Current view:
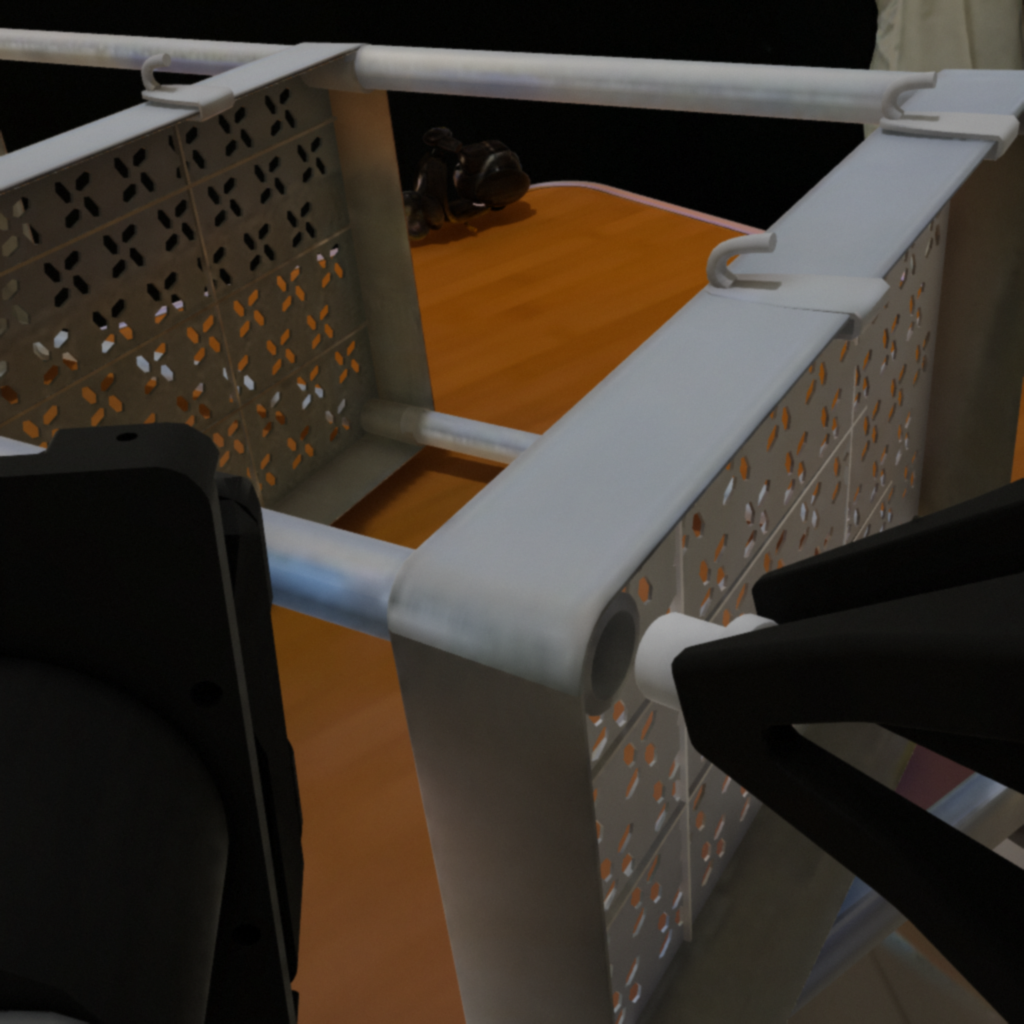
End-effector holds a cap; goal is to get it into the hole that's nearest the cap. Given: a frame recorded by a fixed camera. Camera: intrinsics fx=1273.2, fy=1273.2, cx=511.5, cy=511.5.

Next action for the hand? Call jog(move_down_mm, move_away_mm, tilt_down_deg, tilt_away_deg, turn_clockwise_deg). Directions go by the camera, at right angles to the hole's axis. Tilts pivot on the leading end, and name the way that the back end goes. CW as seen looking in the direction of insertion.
jog(2.1, 2.1, -2, 11, 0)
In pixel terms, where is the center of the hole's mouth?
(613, 655)
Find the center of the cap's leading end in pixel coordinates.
(659, 654)
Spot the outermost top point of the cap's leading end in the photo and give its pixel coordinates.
(673, 611)
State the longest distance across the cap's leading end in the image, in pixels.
92 px
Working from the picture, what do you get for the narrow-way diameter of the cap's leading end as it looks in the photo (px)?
47 px
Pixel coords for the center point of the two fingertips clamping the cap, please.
(725, 658)
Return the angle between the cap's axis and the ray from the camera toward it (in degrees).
59°
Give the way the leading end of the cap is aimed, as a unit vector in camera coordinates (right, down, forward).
[-0.75, -0.21, 0.63]
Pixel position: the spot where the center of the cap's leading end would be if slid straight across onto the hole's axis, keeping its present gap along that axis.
(660, 669)
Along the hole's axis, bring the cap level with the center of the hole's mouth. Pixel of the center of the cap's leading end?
(611, 640)
